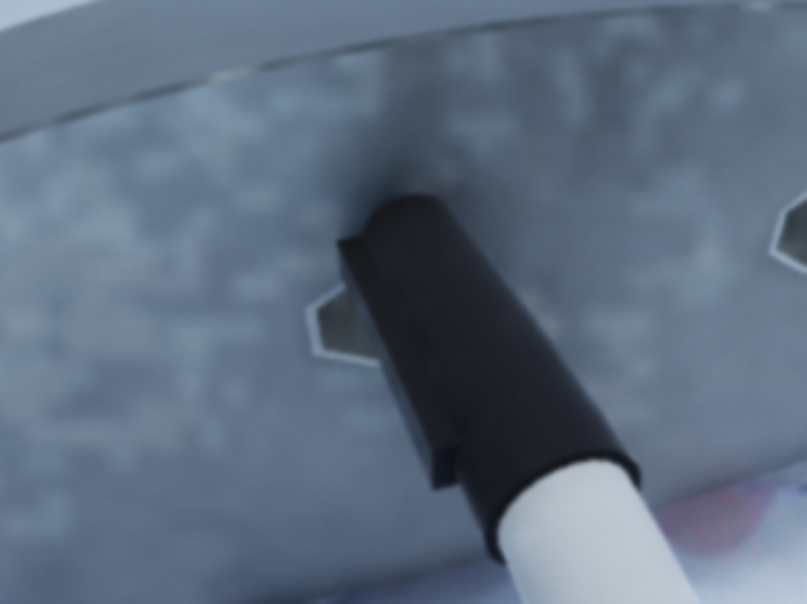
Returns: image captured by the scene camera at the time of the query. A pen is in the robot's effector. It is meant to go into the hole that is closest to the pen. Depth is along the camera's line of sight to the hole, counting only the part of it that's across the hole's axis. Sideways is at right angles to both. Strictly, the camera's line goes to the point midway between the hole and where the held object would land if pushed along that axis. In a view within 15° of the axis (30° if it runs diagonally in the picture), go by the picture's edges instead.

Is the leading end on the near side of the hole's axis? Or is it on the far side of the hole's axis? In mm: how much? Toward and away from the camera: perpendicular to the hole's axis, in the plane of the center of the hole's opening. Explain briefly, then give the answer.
Leading end at [396, 239], hole at [396, 312]
Gap along the axis ≈ 1.9 mm
Pushed straight in, it lands at [391, 228]
Its miss has a component of 79.0 px to the near side
Scale that way ≈ 7.49 px/mm
Offset = 79.0 / 7.49 = 10.5 mm
So: Near side, 10.5 mm

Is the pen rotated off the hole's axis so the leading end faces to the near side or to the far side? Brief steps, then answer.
If it were straight, the pen would be seen about 39° from end-on
It's seen about 35° from end-on
Its rear end leans 39 - 35 = 4° to the near side, so its leading end points to the far side
So: Far side

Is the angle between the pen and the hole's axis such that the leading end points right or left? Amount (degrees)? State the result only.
Left, 3 degrees
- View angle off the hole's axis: 44 degrees
